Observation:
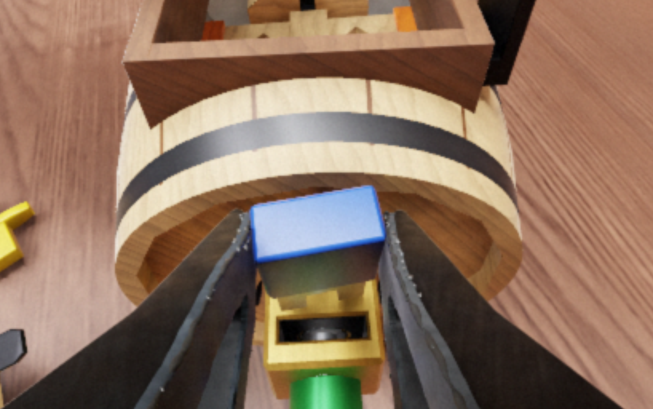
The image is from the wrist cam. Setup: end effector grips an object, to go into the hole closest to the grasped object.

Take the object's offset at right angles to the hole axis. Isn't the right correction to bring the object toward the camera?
Yes
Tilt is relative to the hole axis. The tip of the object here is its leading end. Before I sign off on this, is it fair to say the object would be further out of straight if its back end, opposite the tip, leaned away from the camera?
No
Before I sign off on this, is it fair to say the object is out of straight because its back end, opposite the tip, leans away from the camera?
No
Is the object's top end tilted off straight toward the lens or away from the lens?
Toward the lens, 8 degrees.
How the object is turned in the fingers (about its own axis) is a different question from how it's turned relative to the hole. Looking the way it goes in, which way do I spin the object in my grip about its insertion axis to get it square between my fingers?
Clockwise
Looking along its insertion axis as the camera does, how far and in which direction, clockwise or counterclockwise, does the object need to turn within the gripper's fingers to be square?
It needs to turn 10° clockwise in the fingers.
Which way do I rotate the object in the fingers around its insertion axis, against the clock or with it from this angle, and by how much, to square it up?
With the clock, 10°
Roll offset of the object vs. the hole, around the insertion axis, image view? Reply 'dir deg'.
ccw 7
